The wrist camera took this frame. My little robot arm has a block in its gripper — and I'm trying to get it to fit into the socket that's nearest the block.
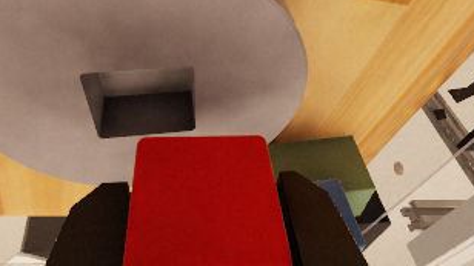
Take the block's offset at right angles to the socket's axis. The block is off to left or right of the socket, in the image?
Right
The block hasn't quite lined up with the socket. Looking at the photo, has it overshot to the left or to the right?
It has overshot to the right.
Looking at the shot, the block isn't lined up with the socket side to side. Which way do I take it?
Left
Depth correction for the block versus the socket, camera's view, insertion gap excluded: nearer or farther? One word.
farther
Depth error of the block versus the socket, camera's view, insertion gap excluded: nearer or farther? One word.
nearer
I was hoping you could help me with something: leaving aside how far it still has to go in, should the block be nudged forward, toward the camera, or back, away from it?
back
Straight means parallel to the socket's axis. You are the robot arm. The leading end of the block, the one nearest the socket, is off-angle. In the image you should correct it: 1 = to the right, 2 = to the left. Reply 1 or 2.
2
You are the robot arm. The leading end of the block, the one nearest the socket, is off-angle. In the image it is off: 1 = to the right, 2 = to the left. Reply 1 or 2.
1
